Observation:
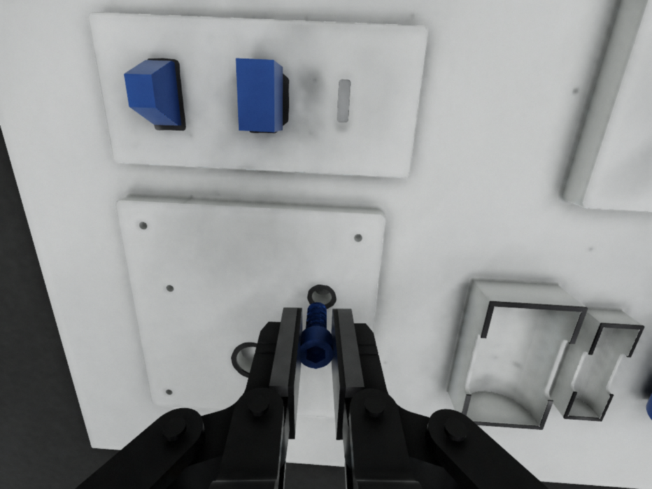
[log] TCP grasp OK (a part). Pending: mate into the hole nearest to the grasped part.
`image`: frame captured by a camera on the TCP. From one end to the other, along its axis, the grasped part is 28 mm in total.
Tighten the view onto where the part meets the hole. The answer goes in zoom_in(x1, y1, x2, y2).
zoom_in(280, 250, 380, 350)
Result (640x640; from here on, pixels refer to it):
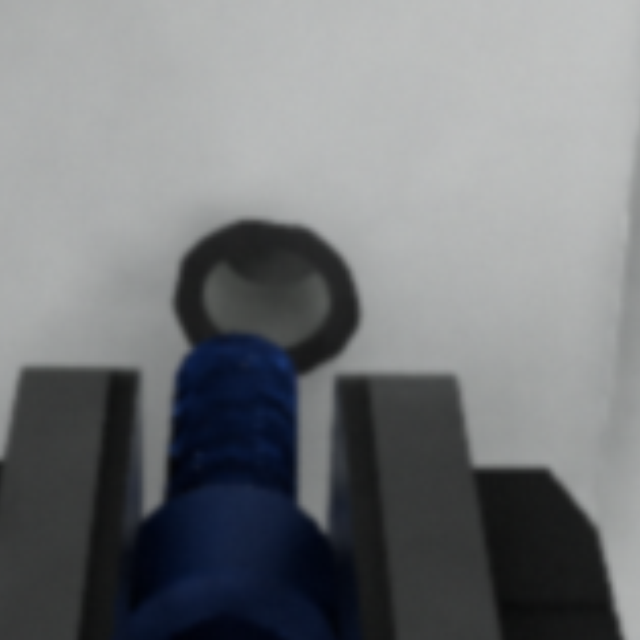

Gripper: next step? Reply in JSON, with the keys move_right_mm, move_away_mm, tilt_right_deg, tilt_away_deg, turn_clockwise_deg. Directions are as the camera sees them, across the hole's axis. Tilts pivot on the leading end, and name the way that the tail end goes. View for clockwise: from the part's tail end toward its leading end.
{"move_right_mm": 1.4, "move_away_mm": -1.7, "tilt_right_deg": -4, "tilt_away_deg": -1, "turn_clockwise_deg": 0}

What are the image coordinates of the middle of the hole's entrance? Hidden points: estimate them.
(266, 301)

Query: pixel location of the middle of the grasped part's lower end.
(236, 380)

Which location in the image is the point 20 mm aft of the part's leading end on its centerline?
(233, 571)

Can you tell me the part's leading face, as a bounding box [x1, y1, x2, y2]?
[173, 326, 298, 432]

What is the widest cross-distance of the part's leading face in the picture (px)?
124 px

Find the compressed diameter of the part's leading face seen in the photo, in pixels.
105 px

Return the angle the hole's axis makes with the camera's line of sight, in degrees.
30°

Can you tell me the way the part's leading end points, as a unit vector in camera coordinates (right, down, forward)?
[-0.02, -0.38, 0.93]

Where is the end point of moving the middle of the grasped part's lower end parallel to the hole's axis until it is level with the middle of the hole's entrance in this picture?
(243, 321)

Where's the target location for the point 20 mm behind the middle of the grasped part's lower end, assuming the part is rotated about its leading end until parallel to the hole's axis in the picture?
(212, 565)
